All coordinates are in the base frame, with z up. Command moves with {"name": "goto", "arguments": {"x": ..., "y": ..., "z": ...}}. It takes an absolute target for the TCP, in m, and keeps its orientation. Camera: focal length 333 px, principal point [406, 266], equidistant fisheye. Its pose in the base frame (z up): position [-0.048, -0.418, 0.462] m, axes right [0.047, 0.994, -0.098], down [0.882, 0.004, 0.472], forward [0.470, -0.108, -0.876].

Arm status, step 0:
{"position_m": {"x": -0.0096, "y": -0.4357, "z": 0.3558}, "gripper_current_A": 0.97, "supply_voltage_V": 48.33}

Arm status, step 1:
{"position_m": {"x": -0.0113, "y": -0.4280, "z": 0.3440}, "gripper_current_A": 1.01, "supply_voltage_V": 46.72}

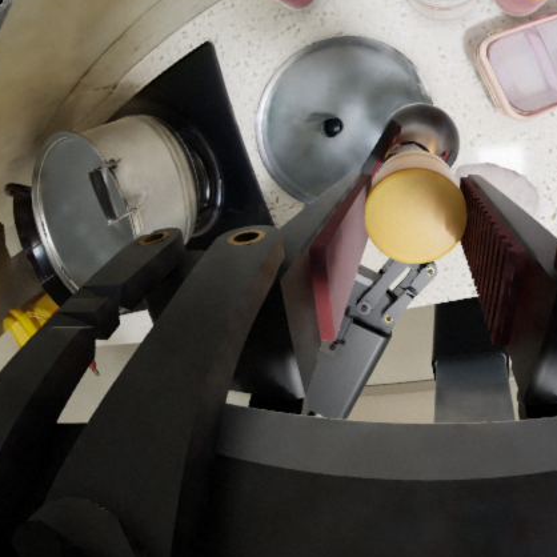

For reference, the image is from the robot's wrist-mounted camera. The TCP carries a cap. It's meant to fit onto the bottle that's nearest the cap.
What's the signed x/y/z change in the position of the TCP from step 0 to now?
{"x": -0.0017, "y": 0.0077, "z": -0.0118}
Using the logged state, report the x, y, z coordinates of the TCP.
{"x": -0.0113, "y": -0.4280, "z": 0.3440}
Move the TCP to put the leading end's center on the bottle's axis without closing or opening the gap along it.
{"name": "goto", "arguments": {"x": -0.0076, "y": -0.4371, "z": 0.3440}}
